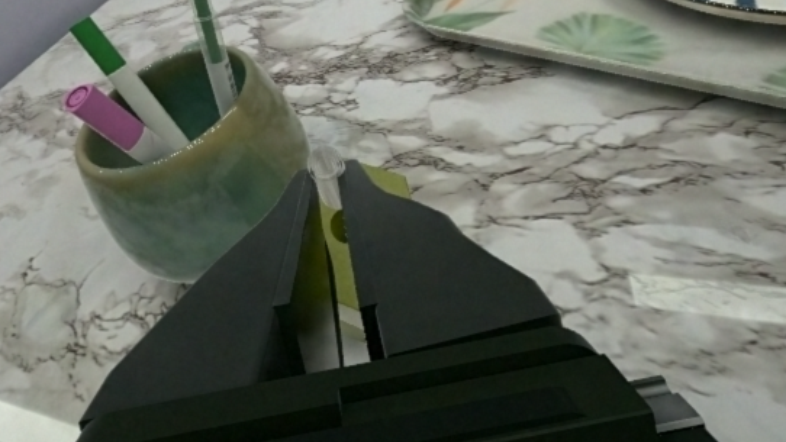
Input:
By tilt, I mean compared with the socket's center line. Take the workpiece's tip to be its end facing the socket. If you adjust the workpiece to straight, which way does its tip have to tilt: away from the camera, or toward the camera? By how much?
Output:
Toward the camera, 13 degrees

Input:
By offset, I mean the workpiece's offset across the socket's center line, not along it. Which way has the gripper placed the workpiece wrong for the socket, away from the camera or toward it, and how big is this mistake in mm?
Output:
Toward the camera, 1.7 mm.

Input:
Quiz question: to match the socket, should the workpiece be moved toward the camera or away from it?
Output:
Away from it

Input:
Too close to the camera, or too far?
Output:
Too close.
